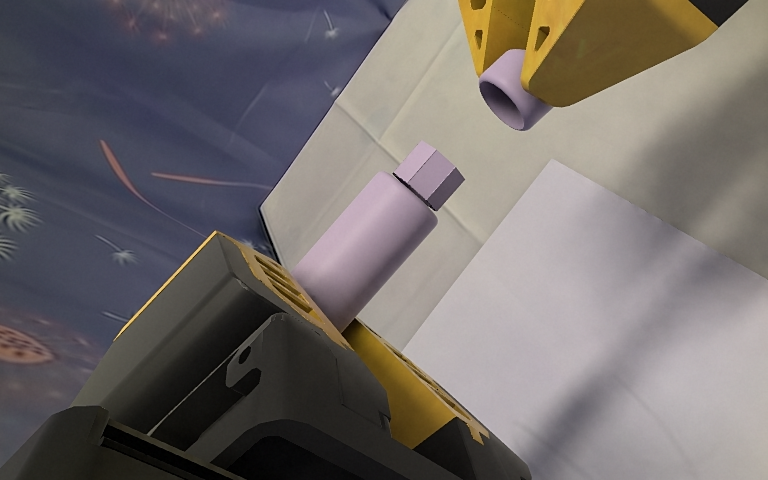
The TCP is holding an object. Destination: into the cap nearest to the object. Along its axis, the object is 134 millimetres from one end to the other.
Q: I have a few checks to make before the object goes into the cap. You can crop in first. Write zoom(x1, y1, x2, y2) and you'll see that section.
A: zoom(210, 0, 620, 410)
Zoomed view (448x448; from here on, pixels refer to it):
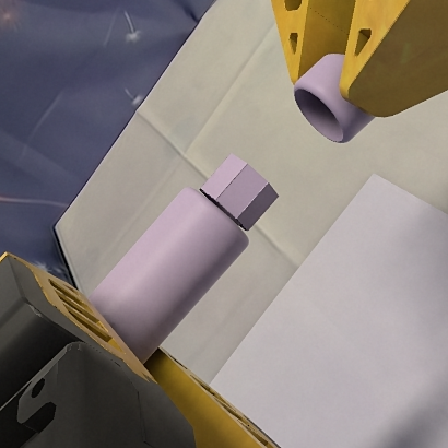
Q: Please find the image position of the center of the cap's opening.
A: [318, 115]
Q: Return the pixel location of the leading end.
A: [253, 175]
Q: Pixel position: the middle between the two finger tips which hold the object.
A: [95, 333]
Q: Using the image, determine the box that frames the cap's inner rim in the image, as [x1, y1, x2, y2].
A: [294, 88, 343, 141]
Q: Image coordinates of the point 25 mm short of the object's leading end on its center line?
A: [186, 251]
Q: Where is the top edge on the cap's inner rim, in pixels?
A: [295, 90]
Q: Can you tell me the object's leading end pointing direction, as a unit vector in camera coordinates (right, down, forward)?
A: [0.66, -0.75, -0.04]
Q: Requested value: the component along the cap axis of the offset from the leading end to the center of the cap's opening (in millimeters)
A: 26.2 mm
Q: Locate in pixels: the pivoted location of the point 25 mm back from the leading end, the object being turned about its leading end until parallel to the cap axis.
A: [179, 243]
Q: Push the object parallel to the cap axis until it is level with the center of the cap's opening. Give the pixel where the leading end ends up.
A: [331, 103]
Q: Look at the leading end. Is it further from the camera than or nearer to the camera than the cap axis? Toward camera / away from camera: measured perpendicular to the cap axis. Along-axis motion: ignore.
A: Nearer
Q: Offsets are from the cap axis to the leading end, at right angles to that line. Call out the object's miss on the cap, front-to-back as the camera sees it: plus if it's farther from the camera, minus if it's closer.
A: -12.2 mm
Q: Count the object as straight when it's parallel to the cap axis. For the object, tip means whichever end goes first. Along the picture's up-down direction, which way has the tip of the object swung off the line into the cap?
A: Upward
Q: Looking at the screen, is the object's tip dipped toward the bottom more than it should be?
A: No
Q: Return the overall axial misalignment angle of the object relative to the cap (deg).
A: 6 degrees
